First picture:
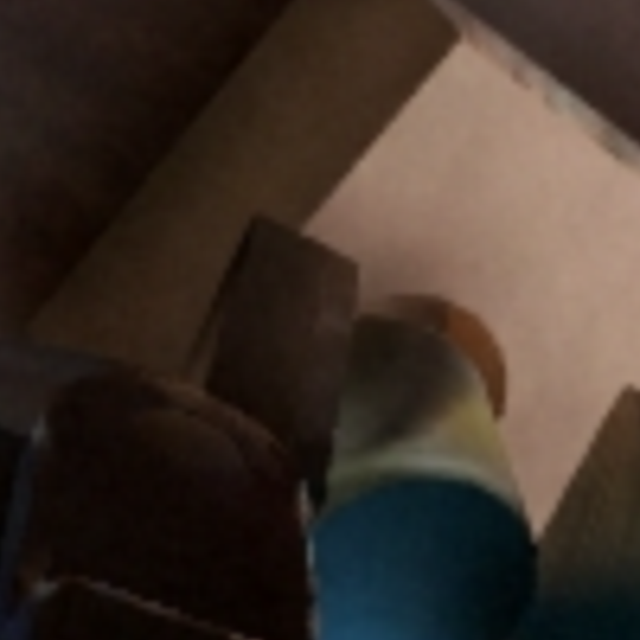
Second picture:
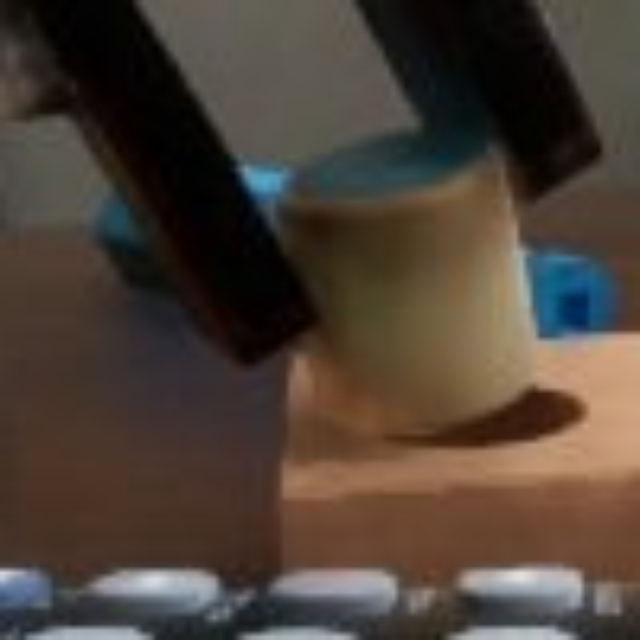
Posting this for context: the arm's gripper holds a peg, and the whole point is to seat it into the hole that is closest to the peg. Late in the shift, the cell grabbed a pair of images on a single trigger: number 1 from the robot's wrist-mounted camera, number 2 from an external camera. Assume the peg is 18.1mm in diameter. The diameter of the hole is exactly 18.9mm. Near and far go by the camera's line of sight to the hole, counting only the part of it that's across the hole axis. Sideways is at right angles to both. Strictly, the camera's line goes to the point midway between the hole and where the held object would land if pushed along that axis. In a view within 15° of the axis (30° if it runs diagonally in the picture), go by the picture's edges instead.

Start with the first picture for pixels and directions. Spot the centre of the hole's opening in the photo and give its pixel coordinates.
[383, 412]
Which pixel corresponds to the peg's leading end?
[357, 421]
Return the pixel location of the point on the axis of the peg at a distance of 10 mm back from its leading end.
[378, 508]
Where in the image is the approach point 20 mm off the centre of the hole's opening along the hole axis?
[493, 578]
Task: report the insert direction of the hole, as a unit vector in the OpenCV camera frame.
[-0.36, -0.47, 0.81]
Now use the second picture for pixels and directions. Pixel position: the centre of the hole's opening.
[470, 414]
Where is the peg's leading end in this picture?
[430, 387]
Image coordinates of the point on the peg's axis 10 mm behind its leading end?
[406, 272]
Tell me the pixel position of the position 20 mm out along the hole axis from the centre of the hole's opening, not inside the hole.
[458, 168]
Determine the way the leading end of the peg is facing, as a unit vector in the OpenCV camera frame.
[0.25, 0.92, 0.29]
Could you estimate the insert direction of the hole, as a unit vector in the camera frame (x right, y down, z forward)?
[0.09, 0.98, 0.17]
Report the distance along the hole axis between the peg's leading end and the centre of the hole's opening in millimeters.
2.7 mm
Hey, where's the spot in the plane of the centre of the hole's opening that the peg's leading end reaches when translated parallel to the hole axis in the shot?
[432, 419]
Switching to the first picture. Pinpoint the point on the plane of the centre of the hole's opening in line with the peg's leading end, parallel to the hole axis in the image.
[344, 401]
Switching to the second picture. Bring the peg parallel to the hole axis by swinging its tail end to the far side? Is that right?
Yes
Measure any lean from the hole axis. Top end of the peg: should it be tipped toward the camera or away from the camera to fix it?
away
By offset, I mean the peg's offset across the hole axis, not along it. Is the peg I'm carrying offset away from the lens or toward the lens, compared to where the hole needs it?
It's offset toward the lens.
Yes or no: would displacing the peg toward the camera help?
No
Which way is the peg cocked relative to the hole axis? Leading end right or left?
Right
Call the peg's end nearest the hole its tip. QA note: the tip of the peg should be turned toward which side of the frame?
Left
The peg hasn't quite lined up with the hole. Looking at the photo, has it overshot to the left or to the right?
It has overshot to the left.
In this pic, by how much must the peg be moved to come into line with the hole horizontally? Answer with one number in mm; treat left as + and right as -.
-3.1 mm
